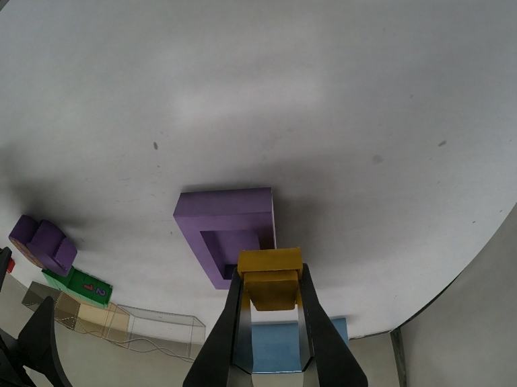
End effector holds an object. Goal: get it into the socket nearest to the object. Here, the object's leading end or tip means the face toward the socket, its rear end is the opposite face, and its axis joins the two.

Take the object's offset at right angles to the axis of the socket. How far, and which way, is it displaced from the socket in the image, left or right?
23.4 mm right

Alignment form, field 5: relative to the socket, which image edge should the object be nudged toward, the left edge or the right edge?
Left edge

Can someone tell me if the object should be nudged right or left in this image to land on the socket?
It should be nudged left.

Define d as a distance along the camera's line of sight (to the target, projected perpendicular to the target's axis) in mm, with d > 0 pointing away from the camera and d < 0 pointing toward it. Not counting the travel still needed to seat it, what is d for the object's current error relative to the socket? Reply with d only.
-5.8

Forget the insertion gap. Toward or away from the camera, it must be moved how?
Away from the camera

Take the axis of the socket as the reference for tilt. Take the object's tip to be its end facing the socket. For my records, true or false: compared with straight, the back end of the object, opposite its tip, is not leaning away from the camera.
False

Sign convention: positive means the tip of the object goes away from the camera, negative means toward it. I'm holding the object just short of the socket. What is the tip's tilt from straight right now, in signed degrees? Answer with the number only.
-3

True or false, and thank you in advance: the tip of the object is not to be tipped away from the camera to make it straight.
False
